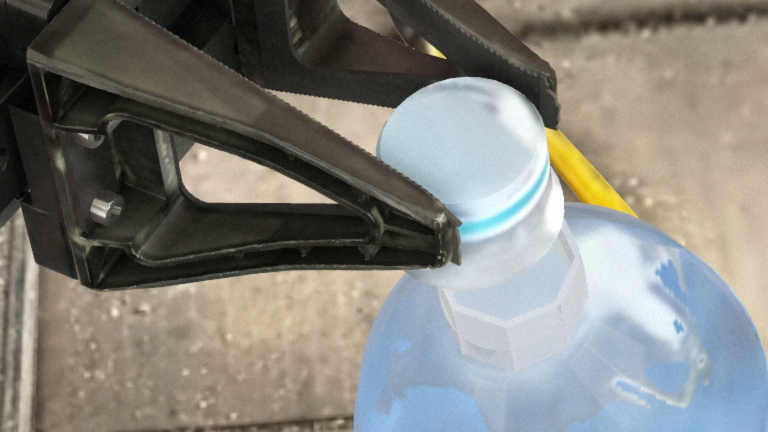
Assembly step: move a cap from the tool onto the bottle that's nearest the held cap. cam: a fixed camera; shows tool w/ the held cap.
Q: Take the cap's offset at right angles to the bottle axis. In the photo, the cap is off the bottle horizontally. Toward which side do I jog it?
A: The right side
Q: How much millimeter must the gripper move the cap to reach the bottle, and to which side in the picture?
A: 4.5 mm to the right
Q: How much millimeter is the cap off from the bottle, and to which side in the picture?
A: 4.5 mm to the left
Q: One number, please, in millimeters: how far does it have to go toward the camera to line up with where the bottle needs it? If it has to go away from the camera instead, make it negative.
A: +4.1 mm
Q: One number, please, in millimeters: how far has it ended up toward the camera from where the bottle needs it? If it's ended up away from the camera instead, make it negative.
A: -4.1 mm
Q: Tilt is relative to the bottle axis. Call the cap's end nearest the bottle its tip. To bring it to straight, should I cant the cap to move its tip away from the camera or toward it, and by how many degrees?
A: Tip away from the camera, 8°
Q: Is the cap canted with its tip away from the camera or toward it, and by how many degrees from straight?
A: Tip toward the camera, 8°
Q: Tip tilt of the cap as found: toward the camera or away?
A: As found, the tip is tilted 8° toward the camera.
